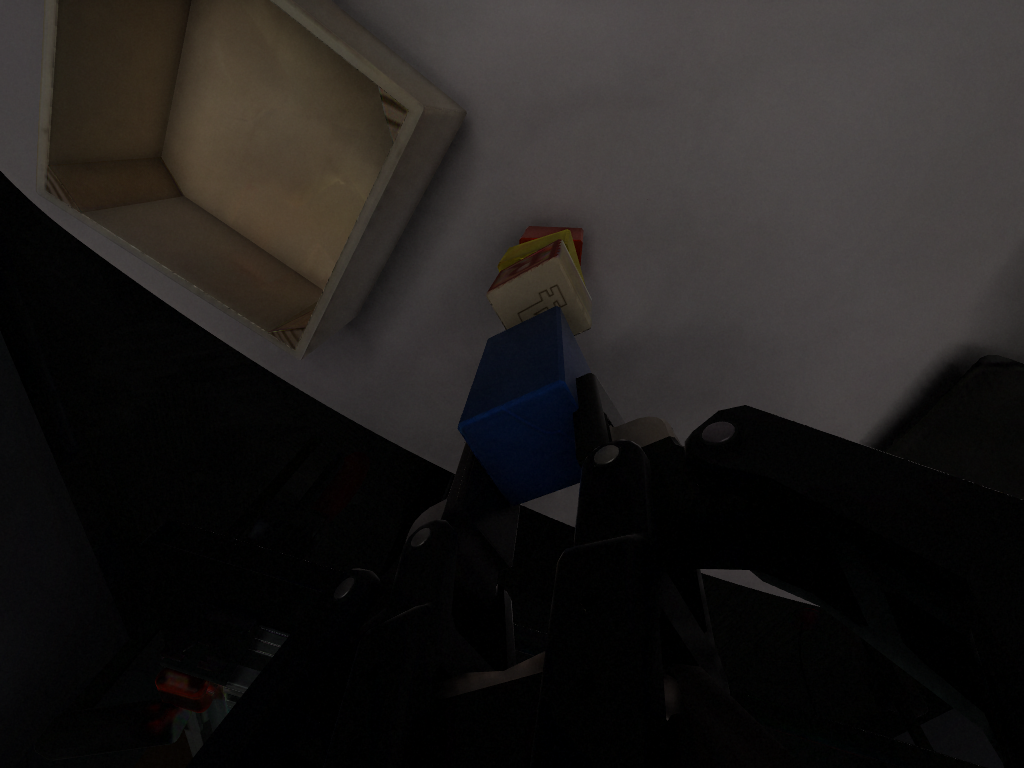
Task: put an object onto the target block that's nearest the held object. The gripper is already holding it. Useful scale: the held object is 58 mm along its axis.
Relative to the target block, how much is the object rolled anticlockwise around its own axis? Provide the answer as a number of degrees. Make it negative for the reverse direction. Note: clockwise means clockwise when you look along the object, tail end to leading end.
-1.4
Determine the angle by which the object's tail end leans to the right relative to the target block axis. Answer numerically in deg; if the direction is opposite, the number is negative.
3.8
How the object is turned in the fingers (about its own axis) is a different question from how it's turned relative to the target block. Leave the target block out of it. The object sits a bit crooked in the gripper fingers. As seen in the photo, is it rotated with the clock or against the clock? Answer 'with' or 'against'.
with
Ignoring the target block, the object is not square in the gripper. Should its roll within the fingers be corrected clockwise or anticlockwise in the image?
Anticlockwise
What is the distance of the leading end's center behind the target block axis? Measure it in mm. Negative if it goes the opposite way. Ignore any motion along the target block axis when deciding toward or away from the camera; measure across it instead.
13.9
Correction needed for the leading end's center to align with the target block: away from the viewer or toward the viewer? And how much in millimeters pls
toward, 13.9 mm
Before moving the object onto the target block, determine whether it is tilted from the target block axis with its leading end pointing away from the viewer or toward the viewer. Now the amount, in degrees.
away, 4.4°
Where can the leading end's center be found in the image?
x=539, y=356
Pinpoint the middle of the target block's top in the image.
x=538, y=311
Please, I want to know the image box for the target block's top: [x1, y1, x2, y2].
[483, 255, 593, 360]
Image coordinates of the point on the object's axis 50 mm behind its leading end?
x=535, y=432
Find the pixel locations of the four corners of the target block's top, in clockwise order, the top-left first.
x=483, y=293, x=556, y=255, x=593, y=329, x=523, y=360
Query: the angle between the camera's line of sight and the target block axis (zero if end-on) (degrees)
22.0°
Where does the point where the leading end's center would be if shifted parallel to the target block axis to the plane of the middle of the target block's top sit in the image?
x=541, y=347
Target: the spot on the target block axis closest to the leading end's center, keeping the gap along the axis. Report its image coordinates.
x=536, y=319
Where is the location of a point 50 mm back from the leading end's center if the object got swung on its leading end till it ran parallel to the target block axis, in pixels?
x=520, y=440
